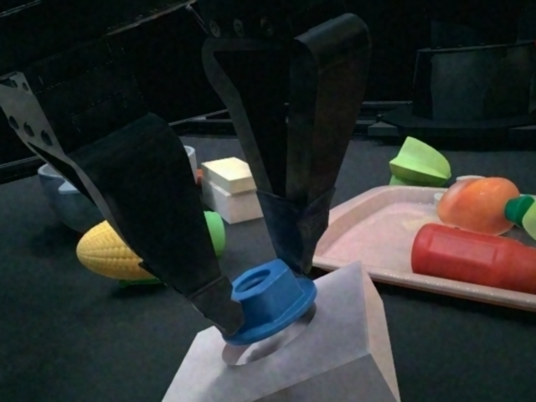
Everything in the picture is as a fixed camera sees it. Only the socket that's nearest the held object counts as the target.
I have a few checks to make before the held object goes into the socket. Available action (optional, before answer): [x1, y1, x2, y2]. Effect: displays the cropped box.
[180, 210, 370, 400]
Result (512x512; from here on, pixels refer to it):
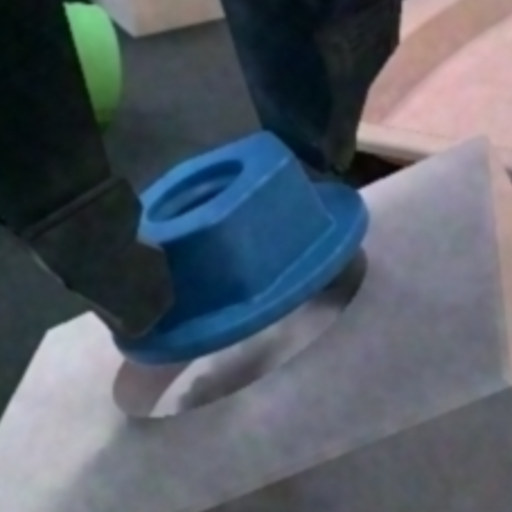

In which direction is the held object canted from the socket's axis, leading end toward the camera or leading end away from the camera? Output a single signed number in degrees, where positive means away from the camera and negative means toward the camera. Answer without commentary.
1

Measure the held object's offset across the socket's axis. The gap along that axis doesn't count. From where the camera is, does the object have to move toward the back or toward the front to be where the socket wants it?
back

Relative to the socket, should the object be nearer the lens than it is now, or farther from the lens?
Farther

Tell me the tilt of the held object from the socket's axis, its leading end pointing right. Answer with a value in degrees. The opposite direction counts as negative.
0

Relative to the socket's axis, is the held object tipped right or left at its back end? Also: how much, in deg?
0°
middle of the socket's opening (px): [238, 321]
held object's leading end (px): [244, 277]
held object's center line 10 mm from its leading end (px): [204, 208]
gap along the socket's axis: 5.2 mm
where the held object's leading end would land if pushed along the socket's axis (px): [264, 313]
